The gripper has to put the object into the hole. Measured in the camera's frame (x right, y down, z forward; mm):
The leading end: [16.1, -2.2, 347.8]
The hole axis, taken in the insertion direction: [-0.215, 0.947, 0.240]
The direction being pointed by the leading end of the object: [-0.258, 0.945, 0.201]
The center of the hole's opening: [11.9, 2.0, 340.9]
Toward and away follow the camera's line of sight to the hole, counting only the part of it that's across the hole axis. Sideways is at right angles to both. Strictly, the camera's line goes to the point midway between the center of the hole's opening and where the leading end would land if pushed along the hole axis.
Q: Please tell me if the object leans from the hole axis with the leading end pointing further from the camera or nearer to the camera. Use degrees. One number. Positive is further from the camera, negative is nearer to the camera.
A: -2
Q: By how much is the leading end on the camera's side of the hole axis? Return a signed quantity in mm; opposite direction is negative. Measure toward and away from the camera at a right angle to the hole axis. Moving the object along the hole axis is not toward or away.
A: -8
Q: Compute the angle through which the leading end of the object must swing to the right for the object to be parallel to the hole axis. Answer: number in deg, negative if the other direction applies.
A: 2
